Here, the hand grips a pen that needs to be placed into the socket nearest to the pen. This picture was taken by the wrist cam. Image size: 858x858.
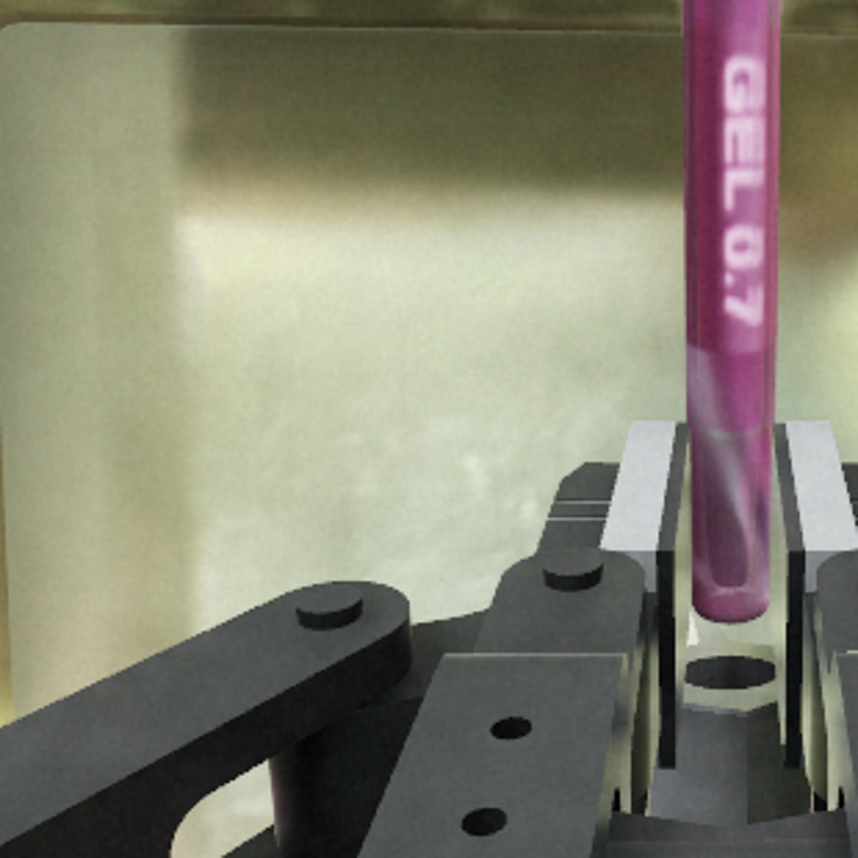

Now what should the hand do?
Tilt the pen's rear end 14° to the far side, pivoting on its leading end. Move the pen 1.9 mm to the near side. Then guide it straight in.
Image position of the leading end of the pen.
[730, 609]
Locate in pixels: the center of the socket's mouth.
[728, 672]
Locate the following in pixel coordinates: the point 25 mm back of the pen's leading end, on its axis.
[731, 413]
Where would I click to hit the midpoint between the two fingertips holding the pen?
[731, 526]
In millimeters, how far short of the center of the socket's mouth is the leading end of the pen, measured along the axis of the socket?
6.9 mm
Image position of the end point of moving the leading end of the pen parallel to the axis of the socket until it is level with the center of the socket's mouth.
[730, 666]
